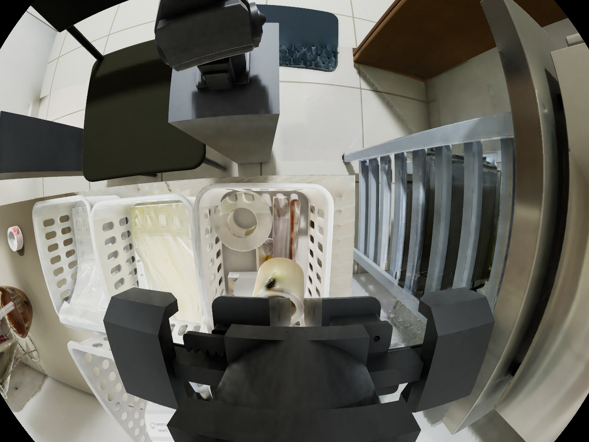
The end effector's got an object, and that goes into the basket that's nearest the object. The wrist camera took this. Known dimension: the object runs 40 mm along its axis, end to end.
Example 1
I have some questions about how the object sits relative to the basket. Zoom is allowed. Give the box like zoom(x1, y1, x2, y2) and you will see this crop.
zoom(170, 150, 430, 410)
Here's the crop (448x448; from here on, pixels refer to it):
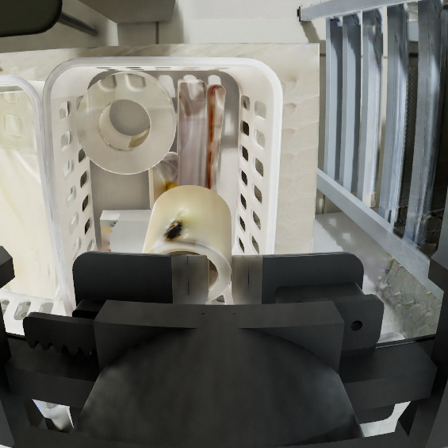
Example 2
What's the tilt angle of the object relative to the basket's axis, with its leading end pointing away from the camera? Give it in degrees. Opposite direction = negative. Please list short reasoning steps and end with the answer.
If it were straight, the object would be seen about 24° from end-on
It's seen about 38° from end-on
Its tail end leans 38 - 24 = 14° away from the camera, so its leading end points toward the camera
=> -14
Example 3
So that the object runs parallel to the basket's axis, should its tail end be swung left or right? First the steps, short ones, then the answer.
Leading end at [191, 218]
20 mm back along its center line: [188, 244]
If it were straight, that would be at [194, 235]
The difference has a component of 6.7 px left
At about 2.18 px/mm, that's 6.7 / 2.18 = 3.1 mm
Its tail end leans asin(3.1 / 20) = 9° that way, so its leading end points right
=> right
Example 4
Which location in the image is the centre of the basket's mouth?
[163, 213]
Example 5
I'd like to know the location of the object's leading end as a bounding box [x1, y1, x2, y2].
[152, 185, 231, 247]
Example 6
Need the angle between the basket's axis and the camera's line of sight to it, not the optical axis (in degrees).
23
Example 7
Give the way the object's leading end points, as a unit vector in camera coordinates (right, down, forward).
[0.02, -0.41, 0.91]
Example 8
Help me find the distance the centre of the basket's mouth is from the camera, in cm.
21.5 cm
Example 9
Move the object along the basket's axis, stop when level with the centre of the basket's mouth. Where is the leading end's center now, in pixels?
[190, 210]
